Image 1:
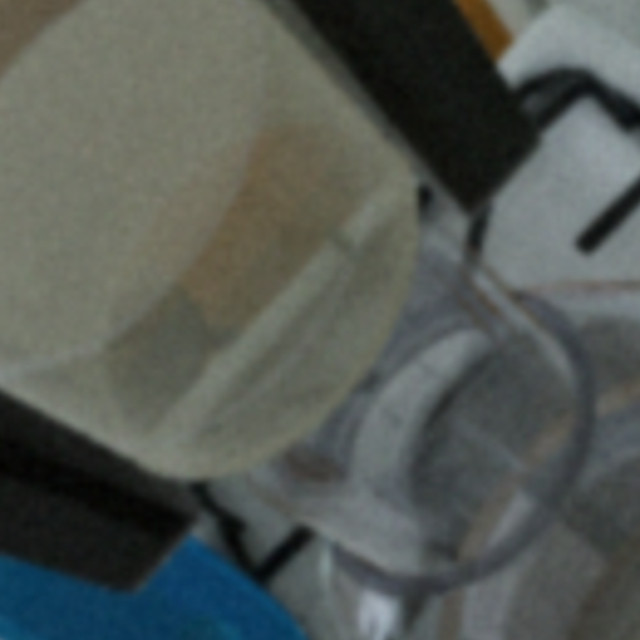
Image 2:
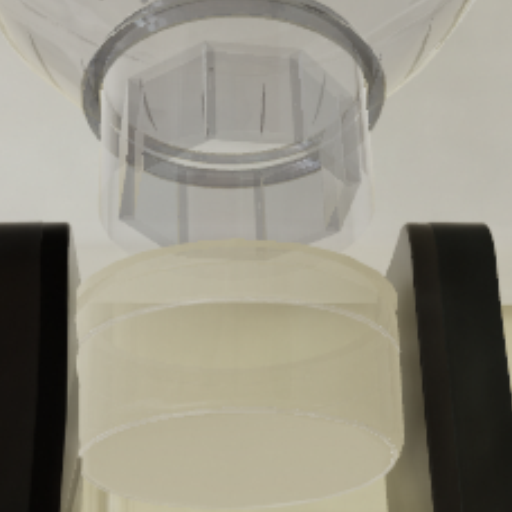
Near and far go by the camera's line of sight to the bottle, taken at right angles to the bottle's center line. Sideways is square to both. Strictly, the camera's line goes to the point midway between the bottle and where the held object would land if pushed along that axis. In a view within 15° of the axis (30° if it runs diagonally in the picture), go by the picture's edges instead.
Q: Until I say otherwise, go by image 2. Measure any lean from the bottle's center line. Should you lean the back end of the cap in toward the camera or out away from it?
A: toward

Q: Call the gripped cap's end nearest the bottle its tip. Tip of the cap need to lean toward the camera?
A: No

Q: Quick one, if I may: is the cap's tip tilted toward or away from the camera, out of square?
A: Toward

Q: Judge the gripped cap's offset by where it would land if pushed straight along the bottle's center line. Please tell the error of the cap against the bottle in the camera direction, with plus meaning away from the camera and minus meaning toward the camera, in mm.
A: -1 mm

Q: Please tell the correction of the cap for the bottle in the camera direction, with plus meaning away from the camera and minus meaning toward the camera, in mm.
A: +1 mm
